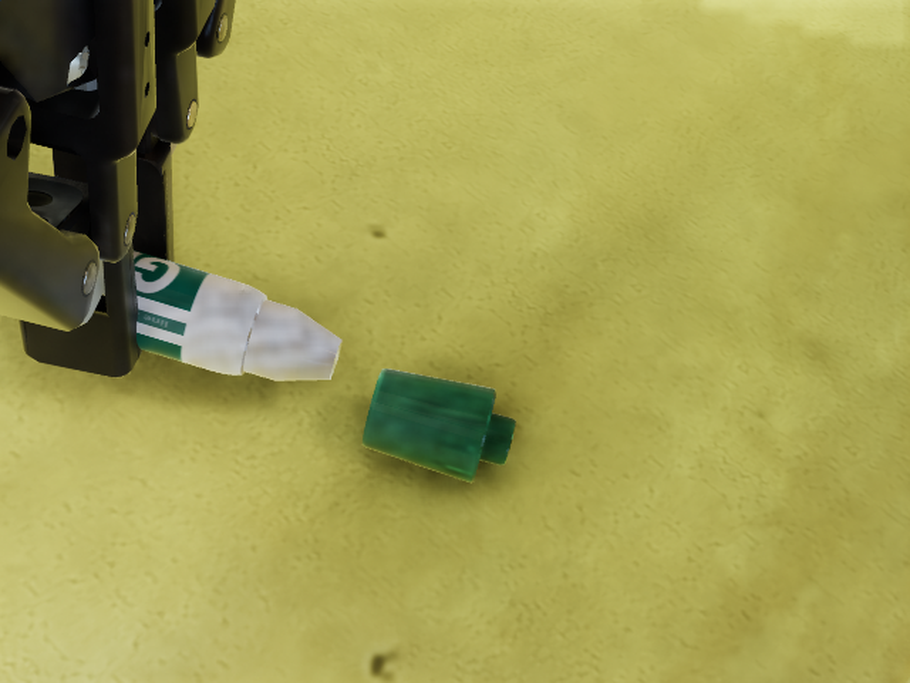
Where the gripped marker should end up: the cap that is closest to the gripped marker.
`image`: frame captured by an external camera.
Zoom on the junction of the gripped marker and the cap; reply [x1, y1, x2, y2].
[60, 240, 450, 630]
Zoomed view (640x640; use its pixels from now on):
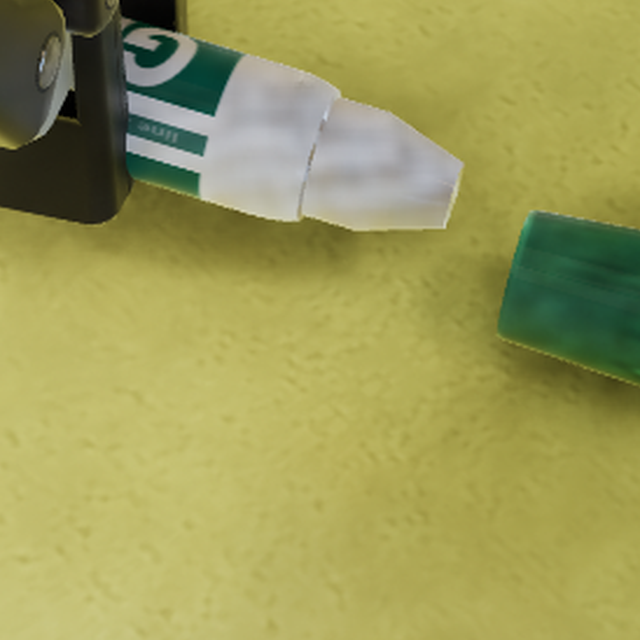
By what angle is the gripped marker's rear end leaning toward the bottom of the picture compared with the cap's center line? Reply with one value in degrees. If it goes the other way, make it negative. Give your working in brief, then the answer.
Leading end at (454, 196)
30 mm back along its center line: (207, 121)
If it were straight, that would be at (206, 131)
The difference has a component of 9.7 px toward the top of the picture
At about 8.56 px/mm, that's 9.7 / 8.56 = 1.1 mm
Its rear end leans asin(1.1 / 30) = 2° that way, so its leading end points toward the bottom of the picture
Answer: -2
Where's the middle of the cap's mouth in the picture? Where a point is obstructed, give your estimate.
(514, 273)
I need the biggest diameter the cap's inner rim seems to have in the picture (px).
122 px
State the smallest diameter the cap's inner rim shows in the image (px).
9 px
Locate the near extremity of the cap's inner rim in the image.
(509, 272)
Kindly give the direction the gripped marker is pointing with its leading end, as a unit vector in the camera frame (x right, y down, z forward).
[0.96, 0.29, 0.01]
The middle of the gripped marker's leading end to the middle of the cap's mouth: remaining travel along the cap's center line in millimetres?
8.5 mm
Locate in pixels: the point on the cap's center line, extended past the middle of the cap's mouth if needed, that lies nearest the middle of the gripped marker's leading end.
(445, 255)
